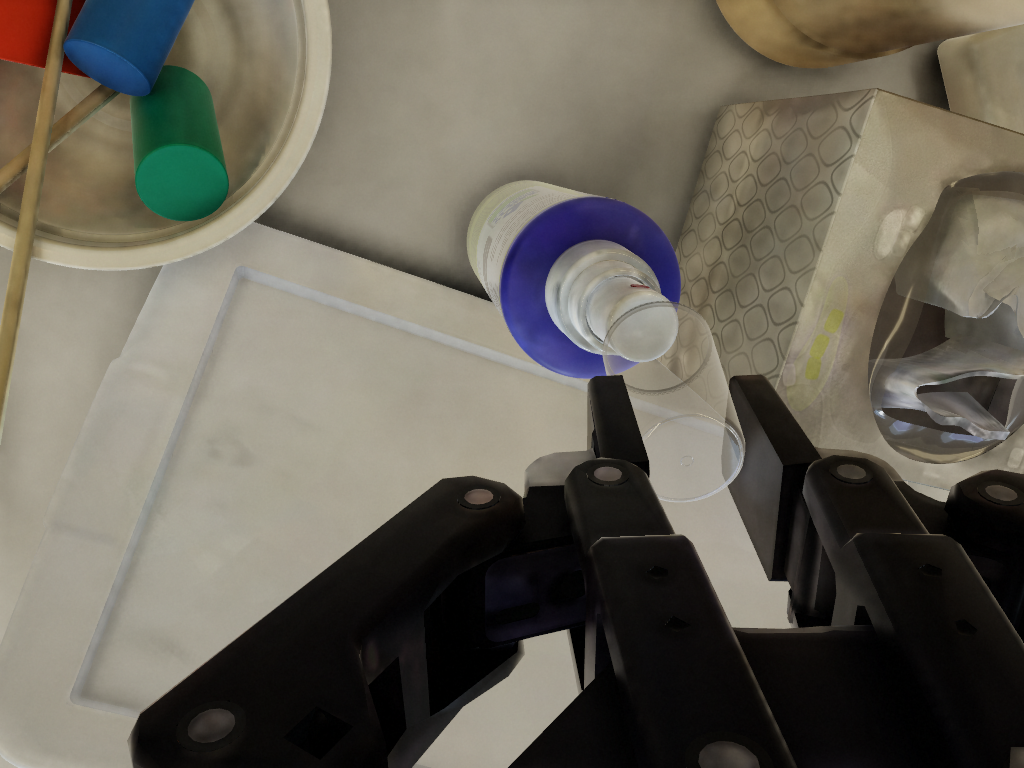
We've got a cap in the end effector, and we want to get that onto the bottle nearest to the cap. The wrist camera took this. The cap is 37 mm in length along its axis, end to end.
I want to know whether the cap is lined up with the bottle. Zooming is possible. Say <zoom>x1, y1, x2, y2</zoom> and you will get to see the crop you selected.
<zoom>530, 280, 800, 550</zoom>
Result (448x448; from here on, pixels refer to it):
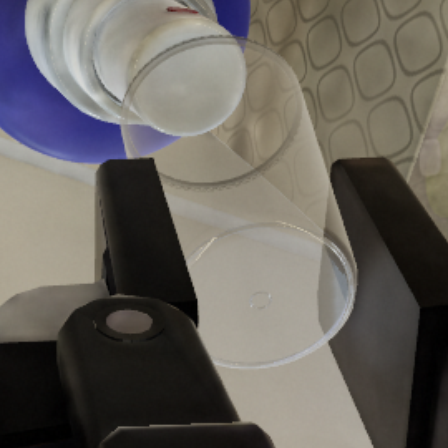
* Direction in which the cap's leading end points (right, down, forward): [-0.01, -0.57, 0.82]
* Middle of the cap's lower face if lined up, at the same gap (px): (206, 91)
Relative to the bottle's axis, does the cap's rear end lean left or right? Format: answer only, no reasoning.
Left
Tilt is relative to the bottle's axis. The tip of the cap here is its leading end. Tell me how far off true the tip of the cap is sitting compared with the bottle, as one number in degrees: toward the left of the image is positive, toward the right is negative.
-6°
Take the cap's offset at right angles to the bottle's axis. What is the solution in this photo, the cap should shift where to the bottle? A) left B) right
A
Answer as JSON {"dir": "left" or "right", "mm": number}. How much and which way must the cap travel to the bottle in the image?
{"dir": "left", "mm": 0.8}
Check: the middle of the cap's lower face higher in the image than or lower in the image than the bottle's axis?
Lower
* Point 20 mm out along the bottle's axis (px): (233, 110)
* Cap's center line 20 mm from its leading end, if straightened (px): (259, 151)
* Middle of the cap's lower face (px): (211, 114)
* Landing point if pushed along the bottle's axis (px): (193, 100)
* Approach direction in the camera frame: [-0.12, -0.25, 0.96]
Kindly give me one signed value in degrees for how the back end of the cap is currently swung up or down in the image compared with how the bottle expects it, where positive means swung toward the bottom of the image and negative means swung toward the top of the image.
+20°
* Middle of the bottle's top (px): (189, 78)
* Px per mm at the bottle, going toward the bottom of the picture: 7.5
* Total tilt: 21°
